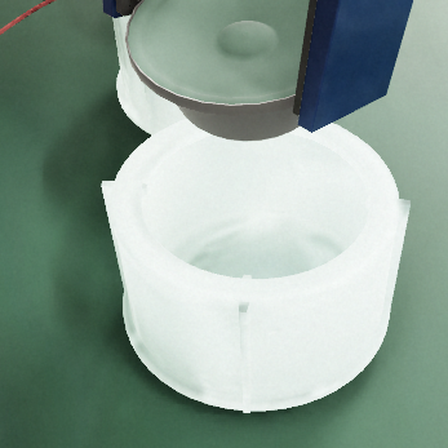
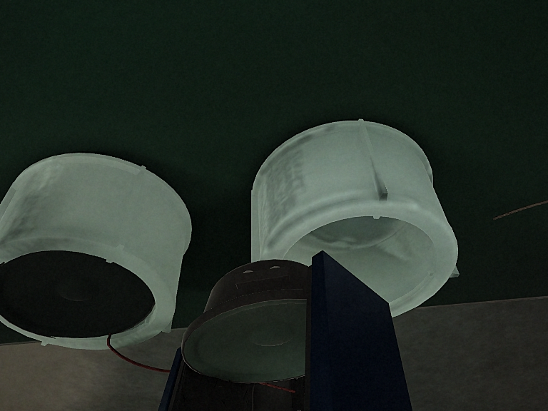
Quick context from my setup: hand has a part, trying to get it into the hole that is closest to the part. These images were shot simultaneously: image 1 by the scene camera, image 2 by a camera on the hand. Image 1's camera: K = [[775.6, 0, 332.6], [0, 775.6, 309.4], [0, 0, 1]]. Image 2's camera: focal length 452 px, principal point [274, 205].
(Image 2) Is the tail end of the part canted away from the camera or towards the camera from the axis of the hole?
away

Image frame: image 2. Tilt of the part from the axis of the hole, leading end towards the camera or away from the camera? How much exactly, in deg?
towards, 5 degrees

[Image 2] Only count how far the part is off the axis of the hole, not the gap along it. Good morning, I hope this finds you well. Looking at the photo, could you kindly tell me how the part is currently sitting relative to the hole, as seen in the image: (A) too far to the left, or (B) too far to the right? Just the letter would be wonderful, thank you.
A

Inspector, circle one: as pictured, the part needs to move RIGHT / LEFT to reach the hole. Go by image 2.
Right

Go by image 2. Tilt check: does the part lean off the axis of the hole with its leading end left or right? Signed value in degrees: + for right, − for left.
-4

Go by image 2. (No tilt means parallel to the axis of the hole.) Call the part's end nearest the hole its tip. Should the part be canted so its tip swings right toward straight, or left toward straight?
Right
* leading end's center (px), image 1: [252, 96]
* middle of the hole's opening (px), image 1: [257, 192]
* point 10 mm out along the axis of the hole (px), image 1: [256, 156]
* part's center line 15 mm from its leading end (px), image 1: [246, 43]
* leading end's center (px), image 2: [266, 287]
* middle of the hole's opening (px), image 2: [357, 273]
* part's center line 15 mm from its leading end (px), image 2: [272, 332]
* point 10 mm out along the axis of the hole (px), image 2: [363, 299]
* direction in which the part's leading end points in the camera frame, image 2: [-0.12, -0.73, 0.67]
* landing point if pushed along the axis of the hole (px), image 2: [266, 277]
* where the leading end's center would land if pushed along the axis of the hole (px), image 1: [252, 110]

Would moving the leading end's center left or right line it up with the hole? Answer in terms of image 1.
right
